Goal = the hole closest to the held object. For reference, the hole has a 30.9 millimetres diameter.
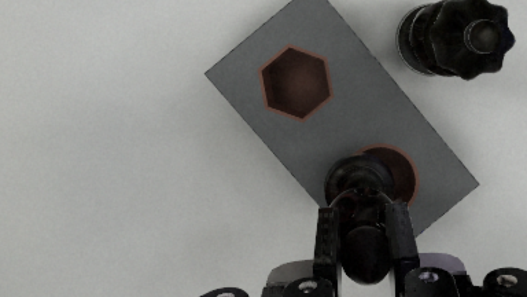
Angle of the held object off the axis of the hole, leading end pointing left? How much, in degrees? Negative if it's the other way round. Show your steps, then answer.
Leading end at (359, 186)
50 mm back along its center line: (361, 230)
If it were straight, that would be at (360, 223)
The difference has a component of 0.9 px right
At about 2.96 px/mm, that's 0.9 / 2.96 = 0.3 mm
Its back end leans asin(0.3 / 50) = 0° that way
Answer: 0
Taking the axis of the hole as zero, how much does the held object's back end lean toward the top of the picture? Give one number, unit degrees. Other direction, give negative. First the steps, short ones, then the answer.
Leading end at (359, 186)
50 mm back along its center line: (361, 230)
If it were straight, that would be at (360, 223)
The difference has a component of 7.4 px toward the bottom of the picture
At about 2.89 px/mm, that's 7.4 / 2.89 = 2.6 mm
Its back end leans asin(2.6 / 50) = 3° that way, so its leading end points toward the top of the picture
Answer: -3
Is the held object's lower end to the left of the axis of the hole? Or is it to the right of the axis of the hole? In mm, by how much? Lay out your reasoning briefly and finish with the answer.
Leading end at (359, 186), hole at (380, 182)
Gap along the axis ≈ 4.4 mm
Pushed straight in, it lands at (359, 184)
Its miss has a component of 20.6 px left
Scale that way ≈ 2.3 px/mm
Offset = 20.6 / 2.3 = 9.0 mm
Answer: 9.0 mm left
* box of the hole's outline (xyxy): [344, 147, 415, 217]
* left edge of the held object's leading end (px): (324, 187)
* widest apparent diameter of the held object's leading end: 71 px
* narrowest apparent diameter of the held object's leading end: 68 px
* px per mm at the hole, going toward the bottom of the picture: 2.3
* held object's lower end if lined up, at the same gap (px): (380, 184)
